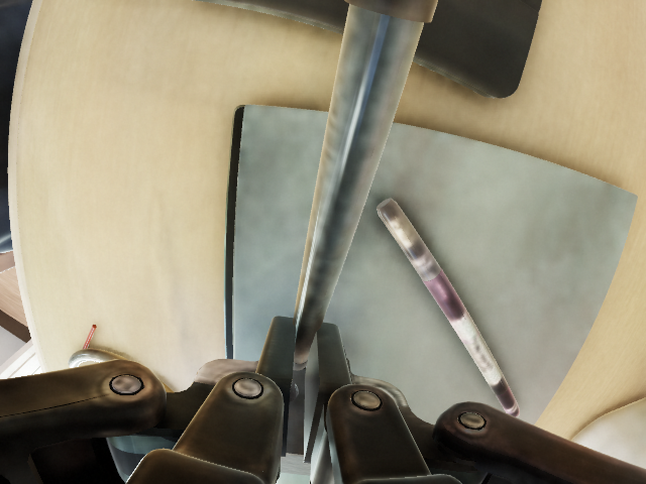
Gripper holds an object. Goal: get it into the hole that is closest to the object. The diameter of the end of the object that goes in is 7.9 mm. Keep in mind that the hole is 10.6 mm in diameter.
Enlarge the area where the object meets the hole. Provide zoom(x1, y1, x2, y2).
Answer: zoom(240, 300, 380, 440)
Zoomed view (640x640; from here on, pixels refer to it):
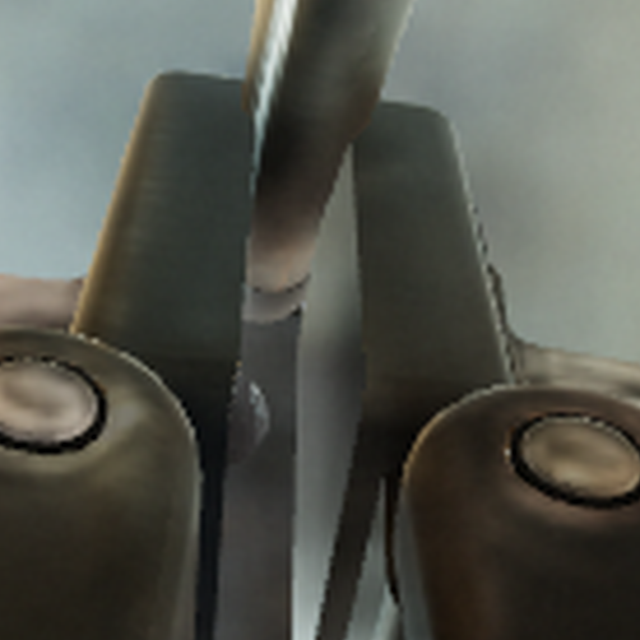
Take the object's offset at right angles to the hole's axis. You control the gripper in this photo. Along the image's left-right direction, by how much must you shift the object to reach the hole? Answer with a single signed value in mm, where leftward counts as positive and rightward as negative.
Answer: +5.5 mm
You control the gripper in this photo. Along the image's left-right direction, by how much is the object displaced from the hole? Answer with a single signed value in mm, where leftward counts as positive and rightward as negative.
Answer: -5.5 mm
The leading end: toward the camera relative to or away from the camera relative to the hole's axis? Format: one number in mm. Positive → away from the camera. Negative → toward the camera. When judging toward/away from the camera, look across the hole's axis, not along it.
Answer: 2.6
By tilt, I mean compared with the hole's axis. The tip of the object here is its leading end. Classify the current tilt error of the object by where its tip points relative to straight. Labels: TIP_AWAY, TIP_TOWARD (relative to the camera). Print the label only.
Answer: TIP_AWAY
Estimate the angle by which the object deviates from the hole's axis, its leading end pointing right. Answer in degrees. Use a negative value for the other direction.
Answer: -4.3
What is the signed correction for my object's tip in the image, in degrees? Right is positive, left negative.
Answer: 4.3°
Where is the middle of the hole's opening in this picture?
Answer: (209, 417)
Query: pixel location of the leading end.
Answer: (260, 279)
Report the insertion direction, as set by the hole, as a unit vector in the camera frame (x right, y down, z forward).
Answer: [-0.03, 0.81, 0.58]
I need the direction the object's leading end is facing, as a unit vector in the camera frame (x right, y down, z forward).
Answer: [-0.14, 0.60, 0.79]
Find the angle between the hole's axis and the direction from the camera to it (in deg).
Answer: 28.2 degrees
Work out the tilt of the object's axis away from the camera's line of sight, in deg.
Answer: 16.4 degrees
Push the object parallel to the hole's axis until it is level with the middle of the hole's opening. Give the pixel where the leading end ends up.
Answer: (267, 388)
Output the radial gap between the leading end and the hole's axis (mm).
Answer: 6.1 mm
